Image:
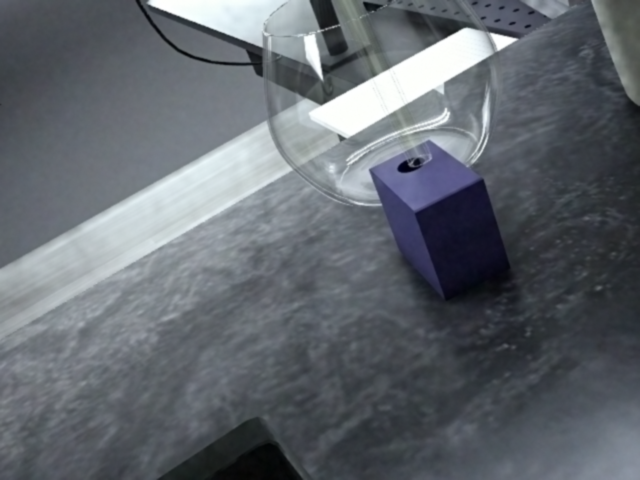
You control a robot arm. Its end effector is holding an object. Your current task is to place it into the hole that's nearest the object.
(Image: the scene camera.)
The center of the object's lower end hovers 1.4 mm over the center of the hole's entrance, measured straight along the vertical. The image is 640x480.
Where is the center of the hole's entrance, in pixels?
(411, 165)

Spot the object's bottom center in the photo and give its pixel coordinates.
(420, 160)

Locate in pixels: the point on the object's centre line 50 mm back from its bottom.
(371, 53)

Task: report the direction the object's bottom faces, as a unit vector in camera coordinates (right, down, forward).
[0.44, 0.80, 0.41]

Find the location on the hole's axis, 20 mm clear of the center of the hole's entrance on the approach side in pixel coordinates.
(396, 123)

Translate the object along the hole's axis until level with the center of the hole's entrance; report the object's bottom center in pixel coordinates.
(421, 163)

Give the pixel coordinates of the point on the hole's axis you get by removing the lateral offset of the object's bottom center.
(410, 162)

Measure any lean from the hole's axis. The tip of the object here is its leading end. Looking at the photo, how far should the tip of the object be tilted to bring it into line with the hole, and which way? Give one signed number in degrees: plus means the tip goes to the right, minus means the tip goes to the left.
-5°

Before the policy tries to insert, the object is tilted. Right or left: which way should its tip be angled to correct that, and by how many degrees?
Left, 5 degrees

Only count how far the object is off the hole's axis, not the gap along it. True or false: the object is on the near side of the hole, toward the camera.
True

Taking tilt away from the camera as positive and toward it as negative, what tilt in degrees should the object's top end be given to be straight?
-3°

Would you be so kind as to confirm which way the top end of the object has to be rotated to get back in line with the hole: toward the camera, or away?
Toward

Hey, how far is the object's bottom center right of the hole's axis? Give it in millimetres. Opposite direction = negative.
+4

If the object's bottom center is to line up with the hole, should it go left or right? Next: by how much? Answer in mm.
left, 4 mm
